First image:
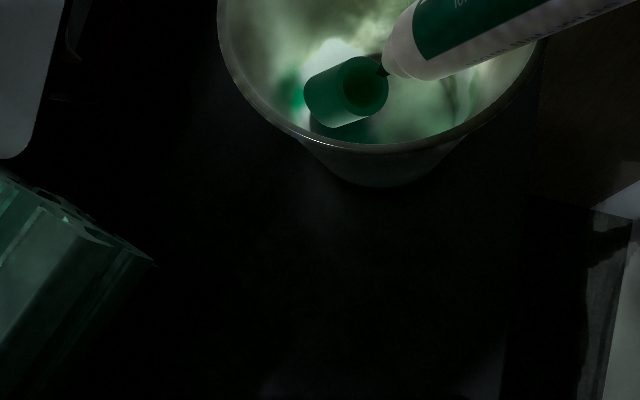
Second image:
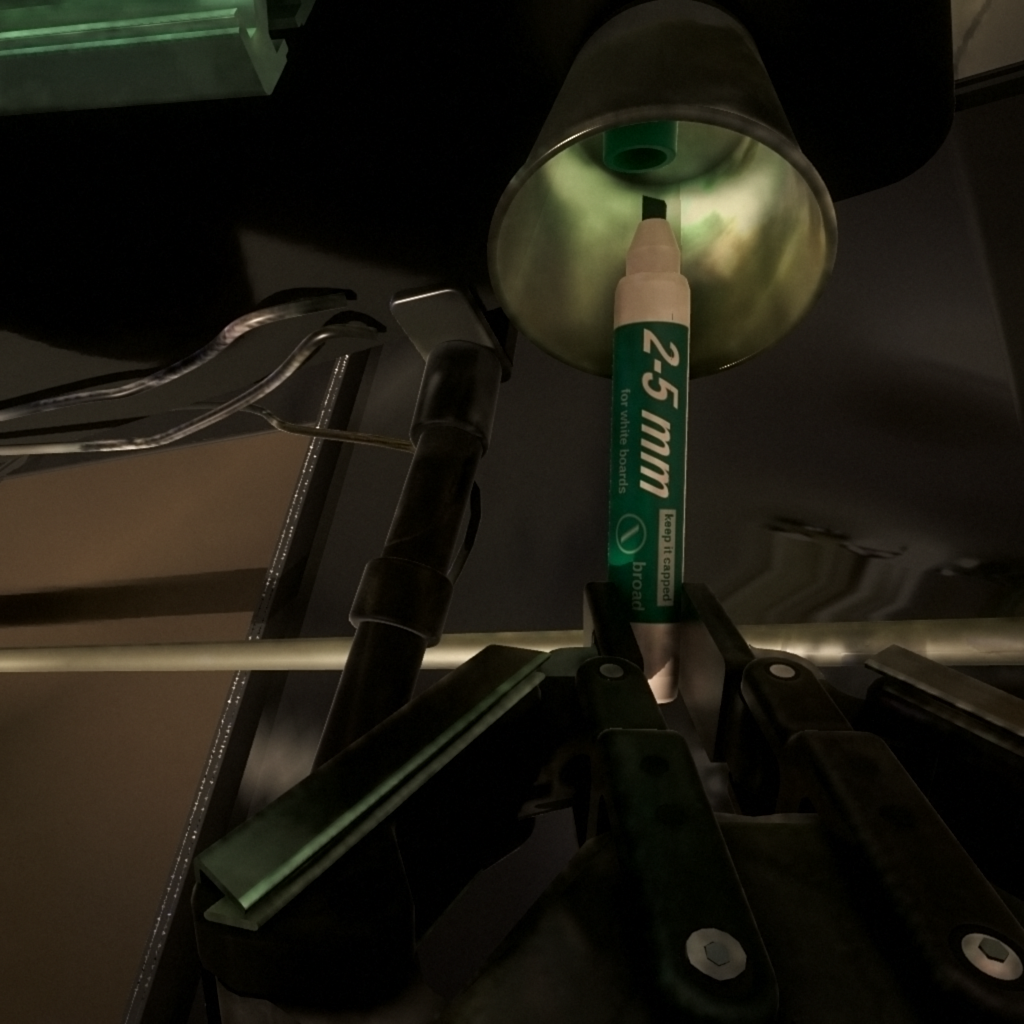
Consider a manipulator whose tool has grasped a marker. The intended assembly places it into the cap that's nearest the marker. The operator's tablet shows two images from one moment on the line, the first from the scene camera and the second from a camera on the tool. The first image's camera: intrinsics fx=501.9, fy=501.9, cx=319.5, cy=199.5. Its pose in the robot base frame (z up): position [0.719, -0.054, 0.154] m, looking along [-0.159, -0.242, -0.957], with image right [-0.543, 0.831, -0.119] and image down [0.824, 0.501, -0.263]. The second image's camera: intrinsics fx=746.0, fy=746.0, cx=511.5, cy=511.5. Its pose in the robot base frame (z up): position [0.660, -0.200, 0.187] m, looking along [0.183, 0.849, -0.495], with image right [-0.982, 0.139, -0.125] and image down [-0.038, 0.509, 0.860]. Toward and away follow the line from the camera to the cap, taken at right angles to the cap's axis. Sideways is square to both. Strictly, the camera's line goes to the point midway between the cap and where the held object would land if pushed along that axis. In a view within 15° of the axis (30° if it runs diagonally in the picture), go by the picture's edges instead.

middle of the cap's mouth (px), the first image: (363, 86)
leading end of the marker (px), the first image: (381, 69)
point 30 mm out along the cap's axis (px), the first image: (427, 63)
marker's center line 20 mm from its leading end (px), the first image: (421, 47)
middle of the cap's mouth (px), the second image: (639, 159)
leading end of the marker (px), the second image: (652, 196)
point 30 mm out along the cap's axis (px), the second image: (638, 293)
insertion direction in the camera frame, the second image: [0.00, -1.00, -0.07]
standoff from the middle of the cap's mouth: 8.7 mm
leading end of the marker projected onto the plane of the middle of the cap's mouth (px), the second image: (652, 156)
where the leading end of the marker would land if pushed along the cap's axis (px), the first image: (366, 75)
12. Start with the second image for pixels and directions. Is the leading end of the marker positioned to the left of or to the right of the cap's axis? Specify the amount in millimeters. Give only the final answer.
2.9 mm right
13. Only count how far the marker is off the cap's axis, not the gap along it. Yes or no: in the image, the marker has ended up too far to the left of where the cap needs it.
No
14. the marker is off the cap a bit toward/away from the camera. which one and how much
toward, 1.1 mm
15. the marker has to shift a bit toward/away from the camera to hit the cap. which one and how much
away, 1.1 mm
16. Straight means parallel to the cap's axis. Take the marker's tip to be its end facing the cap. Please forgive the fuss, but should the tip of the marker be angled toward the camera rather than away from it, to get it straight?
Yes
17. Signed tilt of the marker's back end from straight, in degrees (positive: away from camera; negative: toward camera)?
-5°
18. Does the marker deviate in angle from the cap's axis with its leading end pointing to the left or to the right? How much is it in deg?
1 deg right
